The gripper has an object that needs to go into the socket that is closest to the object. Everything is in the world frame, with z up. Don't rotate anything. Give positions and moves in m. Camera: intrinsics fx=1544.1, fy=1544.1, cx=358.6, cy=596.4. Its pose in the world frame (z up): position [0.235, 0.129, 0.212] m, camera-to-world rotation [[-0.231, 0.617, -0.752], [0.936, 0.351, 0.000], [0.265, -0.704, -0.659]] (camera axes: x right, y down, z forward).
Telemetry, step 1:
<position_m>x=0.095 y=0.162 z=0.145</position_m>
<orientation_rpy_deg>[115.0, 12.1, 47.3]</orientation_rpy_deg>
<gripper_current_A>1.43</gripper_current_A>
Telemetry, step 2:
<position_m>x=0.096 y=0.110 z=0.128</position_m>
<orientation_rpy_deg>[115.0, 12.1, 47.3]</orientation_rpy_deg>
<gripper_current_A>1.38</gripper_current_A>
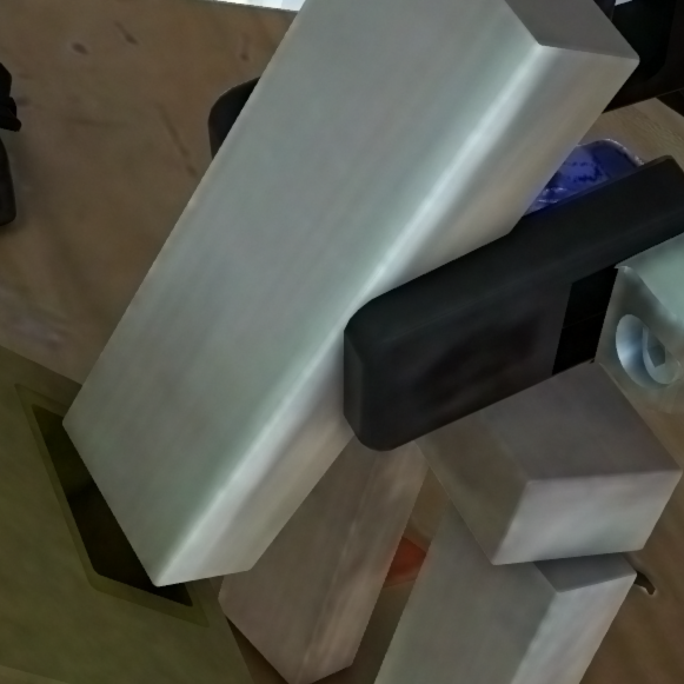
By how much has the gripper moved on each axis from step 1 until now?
x=0.001 y=-0.052 z=-0.017

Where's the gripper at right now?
x=0.096 y=0.110 z=0.128

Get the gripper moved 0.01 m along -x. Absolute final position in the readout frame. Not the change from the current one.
x=0.086 y=0.110 z=0.128

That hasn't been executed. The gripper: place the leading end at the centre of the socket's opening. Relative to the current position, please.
x=0.000 y=-0.005 z=-0.004
